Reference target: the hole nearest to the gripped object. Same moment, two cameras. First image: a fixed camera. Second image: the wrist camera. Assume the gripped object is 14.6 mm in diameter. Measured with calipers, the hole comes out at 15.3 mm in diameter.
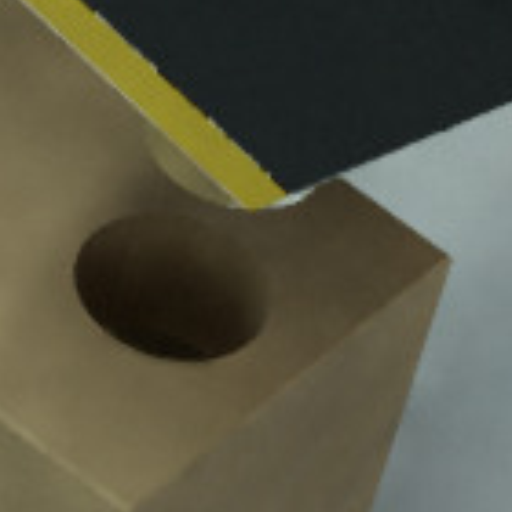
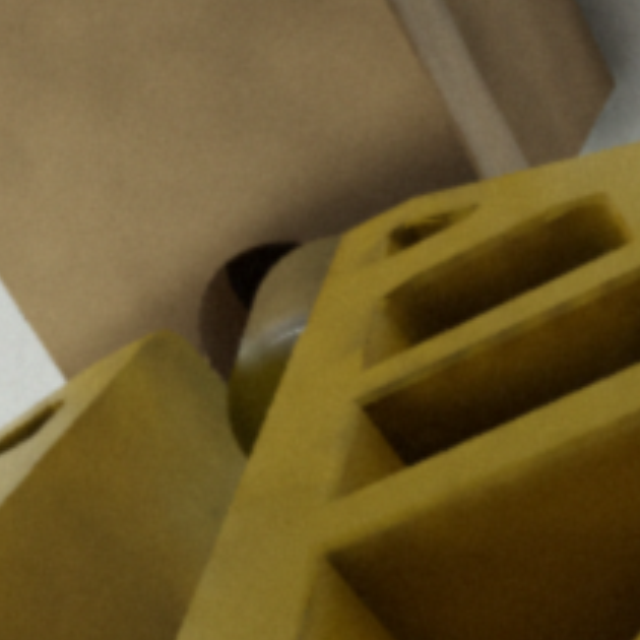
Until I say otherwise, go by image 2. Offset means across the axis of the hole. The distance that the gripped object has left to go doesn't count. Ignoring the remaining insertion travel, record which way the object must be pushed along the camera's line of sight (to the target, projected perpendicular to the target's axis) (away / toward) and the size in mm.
Away, 6 mm
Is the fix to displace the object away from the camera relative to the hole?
Yes
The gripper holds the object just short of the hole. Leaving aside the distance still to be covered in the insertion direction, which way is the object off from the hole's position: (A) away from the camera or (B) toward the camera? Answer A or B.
B
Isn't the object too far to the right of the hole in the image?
Yes
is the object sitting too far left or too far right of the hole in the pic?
too far right
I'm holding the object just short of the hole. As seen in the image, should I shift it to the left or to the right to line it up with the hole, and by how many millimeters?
To the left, 5 mm
